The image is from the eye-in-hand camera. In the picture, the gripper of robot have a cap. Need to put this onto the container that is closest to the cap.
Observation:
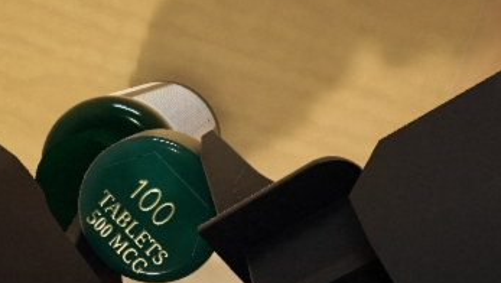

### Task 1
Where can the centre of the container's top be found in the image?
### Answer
(81, 187)

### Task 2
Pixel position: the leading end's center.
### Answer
(163, 196)

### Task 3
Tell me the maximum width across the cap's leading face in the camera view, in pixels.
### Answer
138

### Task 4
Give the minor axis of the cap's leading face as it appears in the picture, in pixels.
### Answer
130

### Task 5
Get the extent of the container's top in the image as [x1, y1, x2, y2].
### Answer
[35, 137, 130, 237]

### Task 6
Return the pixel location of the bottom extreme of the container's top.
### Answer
(82, 237)

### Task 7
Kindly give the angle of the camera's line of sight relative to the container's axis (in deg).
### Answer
25

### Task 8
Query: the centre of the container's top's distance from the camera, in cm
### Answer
21.2 cm

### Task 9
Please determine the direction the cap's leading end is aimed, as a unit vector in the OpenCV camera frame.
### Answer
[0.24, -0.11, 0.96]

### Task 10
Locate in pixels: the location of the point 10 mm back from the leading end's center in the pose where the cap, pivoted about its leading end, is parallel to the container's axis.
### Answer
(154, 205)

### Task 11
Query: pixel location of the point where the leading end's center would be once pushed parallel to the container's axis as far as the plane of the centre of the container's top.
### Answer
(167, 193)

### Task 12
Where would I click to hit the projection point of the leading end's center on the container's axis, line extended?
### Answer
(75, 190)

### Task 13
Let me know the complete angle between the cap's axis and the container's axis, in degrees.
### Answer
1
